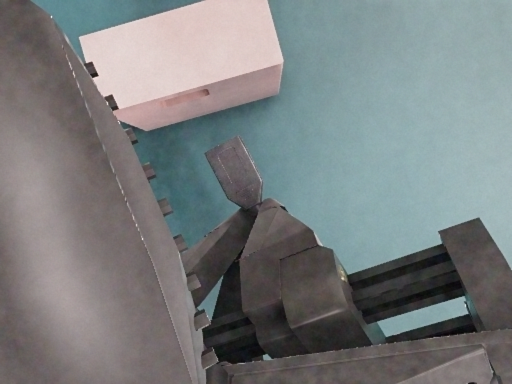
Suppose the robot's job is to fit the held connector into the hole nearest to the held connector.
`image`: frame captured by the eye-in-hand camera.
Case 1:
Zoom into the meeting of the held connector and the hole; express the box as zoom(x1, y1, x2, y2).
zoom(80, 20, 310, 250)
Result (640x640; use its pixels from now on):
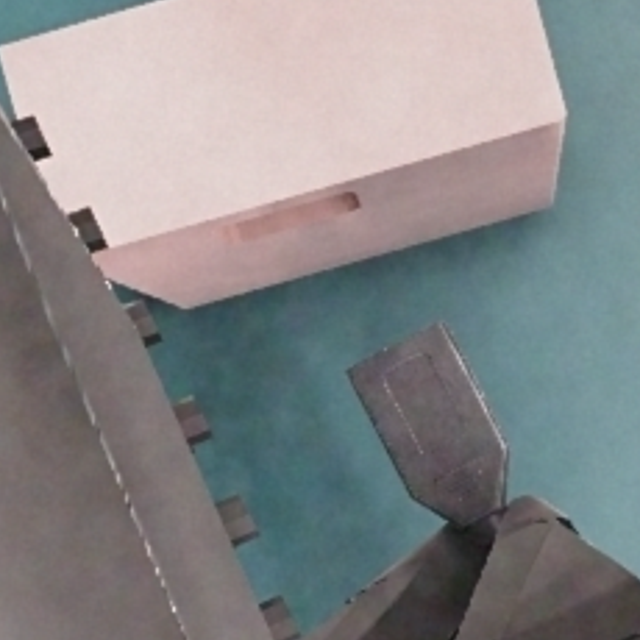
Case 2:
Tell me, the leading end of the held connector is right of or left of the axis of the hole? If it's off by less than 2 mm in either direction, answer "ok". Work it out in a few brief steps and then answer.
Leading end at (395, 344), hole at (289, 218)
Gap along the axis ≈ 22.5 mm
Pushed straight in, it lands at (357, 206)
Its miss has a component of 68.5 px right
Scale that way ≈ 6.44 px/mm
Offset = 68.5 / 6.44 = 10.6 mm
Answer: right
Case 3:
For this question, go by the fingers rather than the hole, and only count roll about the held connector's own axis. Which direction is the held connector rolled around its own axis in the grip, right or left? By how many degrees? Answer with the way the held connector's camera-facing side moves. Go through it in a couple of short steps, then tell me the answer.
Across its leading end, its midline runs from (346, 369) to (444, 319)
Square in the fingers, that would run from (349, 369) to (442, 319)
So it's rolled about 15° right
Answer: 15° right
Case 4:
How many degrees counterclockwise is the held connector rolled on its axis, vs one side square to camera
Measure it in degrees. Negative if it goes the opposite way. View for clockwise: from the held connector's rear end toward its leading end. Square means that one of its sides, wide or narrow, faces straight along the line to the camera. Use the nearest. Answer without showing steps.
2
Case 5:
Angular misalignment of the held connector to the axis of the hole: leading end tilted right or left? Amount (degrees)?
12° left
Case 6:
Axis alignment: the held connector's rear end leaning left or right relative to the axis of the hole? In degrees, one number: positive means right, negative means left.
12
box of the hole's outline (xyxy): [208, 189, 364, 245]
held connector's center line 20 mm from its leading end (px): (453, 457)
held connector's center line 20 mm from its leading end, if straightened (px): (429, 466)
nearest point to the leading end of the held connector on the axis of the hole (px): (328, 360)
